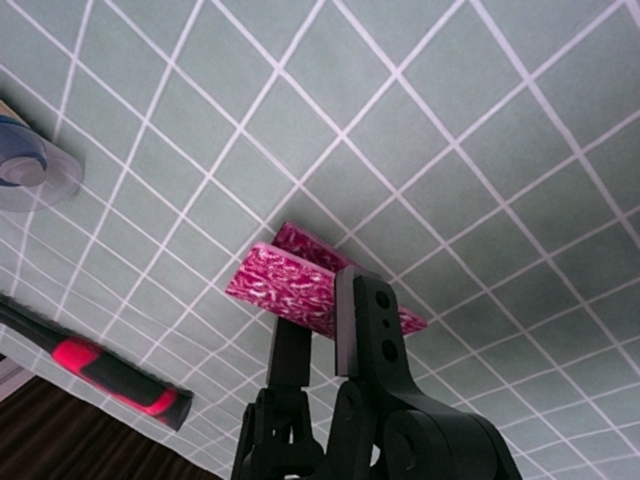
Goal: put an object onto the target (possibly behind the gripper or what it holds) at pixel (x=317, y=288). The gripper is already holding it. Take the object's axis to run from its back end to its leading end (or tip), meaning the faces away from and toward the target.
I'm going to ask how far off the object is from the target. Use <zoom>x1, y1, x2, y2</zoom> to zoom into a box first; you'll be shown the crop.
<zoom>180, 10, 570, 400</zoom>
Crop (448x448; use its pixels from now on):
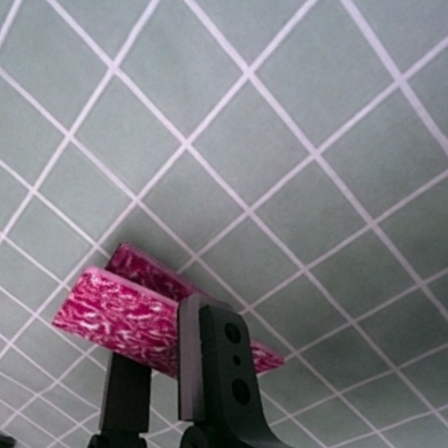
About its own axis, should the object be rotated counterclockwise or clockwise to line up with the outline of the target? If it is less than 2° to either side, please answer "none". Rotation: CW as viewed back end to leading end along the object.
none
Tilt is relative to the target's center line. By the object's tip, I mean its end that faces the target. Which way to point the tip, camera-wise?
Away from the camera.
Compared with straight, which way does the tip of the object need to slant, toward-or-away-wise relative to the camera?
Away from the camera
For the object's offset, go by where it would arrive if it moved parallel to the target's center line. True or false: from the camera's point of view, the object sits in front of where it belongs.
True
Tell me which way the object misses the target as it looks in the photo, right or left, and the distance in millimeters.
Right, 3.8 millimeters
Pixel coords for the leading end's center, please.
[162, 336]
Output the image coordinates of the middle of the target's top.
[158, 320]
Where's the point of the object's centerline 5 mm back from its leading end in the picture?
[159, 347]
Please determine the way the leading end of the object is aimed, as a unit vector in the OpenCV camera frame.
[0.19, -0.73, 0.65]
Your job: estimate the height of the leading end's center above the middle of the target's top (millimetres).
38.2 mm
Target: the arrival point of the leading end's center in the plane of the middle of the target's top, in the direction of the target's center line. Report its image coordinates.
[170, 292]
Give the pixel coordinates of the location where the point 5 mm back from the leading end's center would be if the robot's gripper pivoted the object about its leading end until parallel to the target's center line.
[160, 344]
